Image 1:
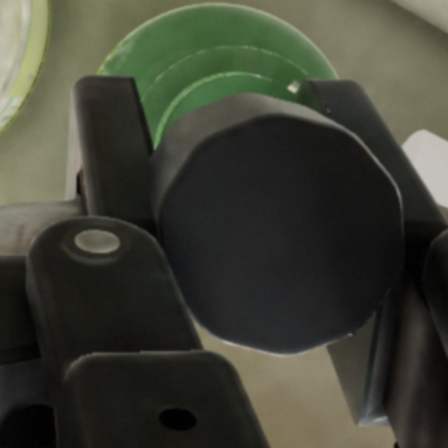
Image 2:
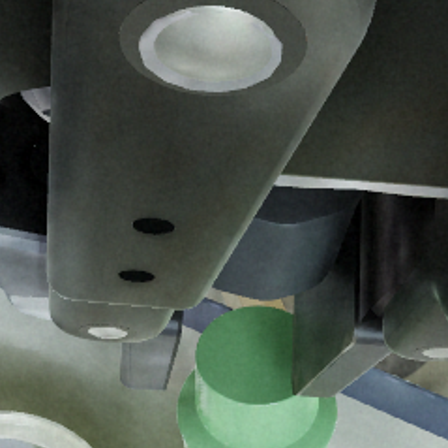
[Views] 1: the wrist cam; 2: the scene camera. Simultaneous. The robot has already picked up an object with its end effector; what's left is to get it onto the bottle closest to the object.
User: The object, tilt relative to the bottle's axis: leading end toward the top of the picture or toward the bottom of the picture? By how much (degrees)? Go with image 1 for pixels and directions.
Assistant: Up, 8°

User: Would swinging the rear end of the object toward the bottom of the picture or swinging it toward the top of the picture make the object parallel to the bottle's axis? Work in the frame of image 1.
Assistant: Up

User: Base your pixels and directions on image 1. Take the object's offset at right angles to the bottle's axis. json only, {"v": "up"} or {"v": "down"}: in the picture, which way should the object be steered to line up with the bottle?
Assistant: {"v": "up"}

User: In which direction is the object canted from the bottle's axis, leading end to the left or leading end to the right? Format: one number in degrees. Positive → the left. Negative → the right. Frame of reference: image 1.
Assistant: 7

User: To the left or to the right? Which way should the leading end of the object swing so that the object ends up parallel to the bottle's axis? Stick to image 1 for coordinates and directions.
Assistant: Right

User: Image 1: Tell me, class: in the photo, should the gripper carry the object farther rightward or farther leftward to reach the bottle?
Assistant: It should carry it farther rightward.

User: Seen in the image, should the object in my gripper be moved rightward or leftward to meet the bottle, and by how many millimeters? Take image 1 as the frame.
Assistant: Rightward, 1 mm

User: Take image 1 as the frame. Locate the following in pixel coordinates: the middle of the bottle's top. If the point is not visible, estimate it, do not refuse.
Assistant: (241, 157)

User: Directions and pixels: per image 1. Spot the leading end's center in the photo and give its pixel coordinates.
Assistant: (250, 203)

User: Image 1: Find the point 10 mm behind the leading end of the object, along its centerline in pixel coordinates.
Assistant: (270, 227)

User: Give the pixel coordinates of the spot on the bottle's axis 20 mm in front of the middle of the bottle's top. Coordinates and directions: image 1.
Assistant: (250, 164)

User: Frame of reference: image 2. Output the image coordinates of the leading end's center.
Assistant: (255, 227)

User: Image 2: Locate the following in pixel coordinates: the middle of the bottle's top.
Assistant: (257, 353)

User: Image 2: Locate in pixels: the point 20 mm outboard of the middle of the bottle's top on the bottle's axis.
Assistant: (259, 265)

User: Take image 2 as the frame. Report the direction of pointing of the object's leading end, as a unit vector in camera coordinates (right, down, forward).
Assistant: [-0.10, 0.42, 0.90]

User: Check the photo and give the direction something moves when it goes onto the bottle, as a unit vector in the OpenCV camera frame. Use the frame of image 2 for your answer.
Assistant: [0.03, 0.55, 0.84]

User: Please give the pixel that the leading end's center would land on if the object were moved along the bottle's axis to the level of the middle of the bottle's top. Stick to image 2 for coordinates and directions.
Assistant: (254, 370)

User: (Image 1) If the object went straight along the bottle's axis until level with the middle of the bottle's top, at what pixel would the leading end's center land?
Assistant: (235, 185)

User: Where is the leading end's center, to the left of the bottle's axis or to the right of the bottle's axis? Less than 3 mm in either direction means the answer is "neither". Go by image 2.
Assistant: neither

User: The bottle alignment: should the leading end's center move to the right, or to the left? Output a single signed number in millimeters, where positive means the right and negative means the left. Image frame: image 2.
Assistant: 1

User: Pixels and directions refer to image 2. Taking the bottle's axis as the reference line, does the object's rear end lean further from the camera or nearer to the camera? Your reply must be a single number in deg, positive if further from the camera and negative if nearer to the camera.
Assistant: -8
